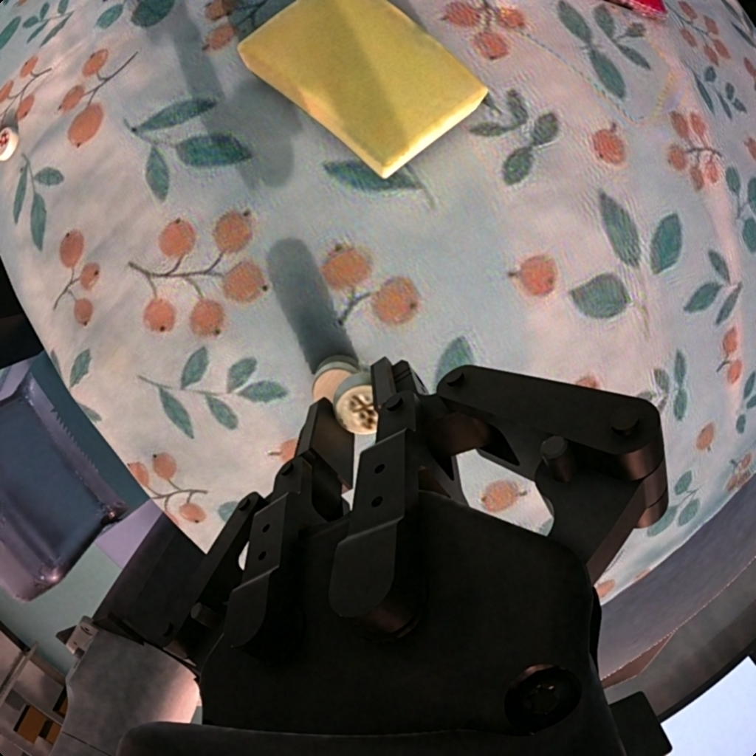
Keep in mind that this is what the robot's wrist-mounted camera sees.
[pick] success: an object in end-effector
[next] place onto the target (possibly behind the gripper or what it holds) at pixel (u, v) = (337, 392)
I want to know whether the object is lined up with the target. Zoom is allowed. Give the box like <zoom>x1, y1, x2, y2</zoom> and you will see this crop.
<zoom>290, 280, 460, 450</zoom>
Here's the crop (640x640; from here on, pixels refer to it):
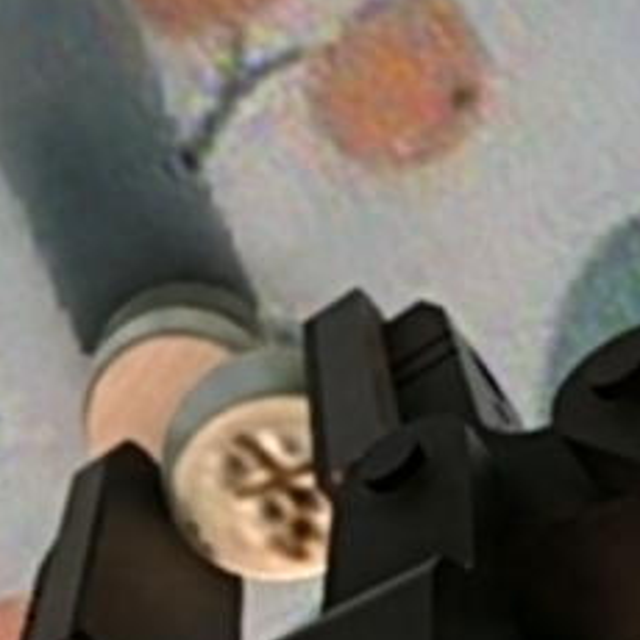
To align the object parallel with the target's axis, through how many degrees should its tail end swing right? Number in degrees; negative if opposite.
-4
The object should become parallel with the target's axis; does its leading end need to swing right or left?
right
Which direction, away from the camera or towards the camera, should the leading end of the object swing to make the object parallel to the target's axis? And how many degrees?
away, 10°
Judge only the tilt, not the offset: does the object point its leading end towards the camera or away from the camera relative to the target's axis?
towards
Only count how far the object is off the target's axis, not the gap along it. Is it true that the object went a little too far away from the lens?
No
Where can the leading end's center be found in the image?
(275, 441)
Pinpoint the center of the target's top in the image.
(177, 421)
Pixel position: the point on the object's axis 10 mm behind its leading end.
(280, 490)
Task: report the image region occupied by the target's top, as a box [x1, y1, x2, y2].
[80, 328, 275, 511]
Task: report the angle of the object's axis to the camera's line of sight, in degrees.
30°
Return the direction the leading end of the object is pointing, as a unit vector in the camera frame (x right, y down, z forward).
[-0.08, -0.46, 0.89]
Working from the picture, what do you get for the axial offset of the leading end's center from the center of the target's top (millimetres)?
16 mm
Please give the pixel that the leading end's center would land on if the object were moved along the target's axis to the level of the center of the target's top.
(275, 396)
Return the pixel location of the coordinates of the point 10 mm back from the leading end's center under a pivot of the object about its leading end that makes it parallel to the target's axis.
(275, 474)
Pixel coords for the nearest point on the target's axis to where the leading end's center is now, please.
(168, 469)
